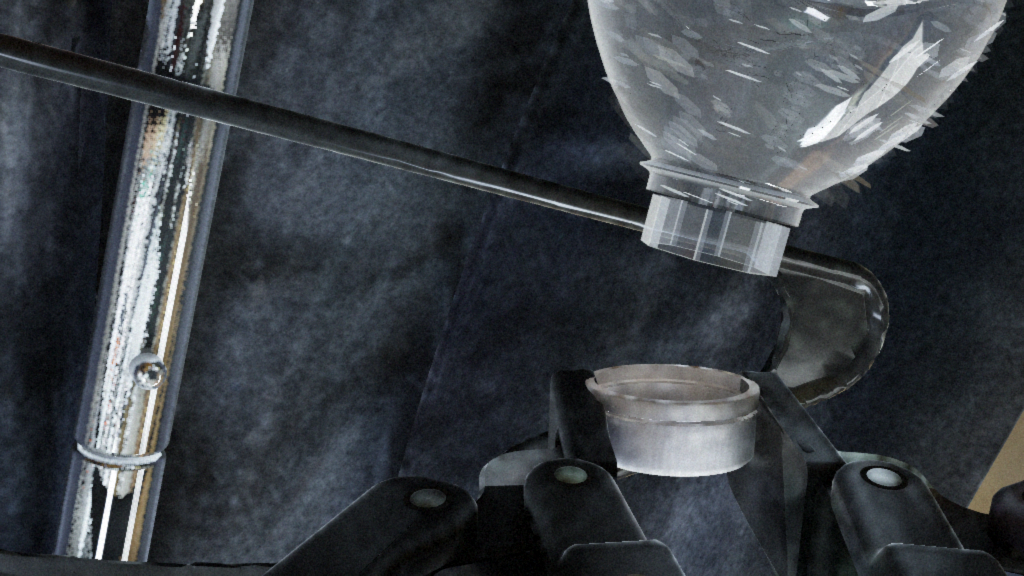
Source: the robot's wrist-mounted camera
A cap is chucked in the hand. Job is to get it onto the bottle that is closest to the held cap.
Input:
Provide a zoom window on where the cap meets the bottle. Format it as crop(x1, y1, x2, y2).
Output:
crop(560, 110, 940, 490)
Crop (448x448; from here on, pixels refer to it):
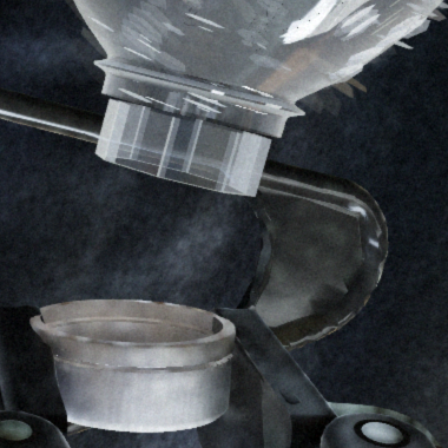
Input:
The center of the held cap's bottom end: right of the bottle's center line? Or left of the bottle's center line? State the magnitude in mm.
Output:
0.3 mm left
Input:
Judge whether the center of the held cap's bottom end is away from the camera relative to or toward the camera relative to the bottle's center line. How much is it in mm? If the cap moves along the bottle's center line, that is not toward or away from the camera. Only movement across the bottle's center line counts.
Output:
Hard to tell from this view: somewhere between 9.0 mm toward and 1.0 mm away. A closer look or another angle would help.
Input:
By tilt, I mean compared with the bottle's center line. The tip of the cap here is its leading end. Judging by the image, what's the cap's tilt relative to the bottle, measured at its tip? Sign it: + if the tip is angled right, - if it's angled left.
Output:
-13°
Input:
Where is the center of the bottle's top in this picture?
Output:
(173, 174)
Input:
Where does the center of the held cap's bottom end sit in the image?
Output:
(130, 320)
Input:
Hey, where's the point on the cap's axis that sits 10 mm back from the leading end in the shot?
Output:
(128, 389)
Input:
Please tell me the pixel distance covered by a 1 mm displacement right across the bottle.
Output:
7.2
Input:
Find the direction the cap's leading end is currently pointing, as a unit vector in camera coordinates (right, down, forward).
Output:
[0.01, -0.99, -0.13]
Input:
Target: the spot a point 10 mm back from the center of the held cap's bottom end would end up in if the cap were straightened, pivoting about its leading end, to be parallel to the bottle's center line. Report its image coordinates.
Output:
(112, 387)
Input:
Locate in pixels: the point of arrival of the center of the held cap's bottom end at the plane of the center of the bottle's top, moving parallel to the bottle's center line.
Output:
(170, 176)
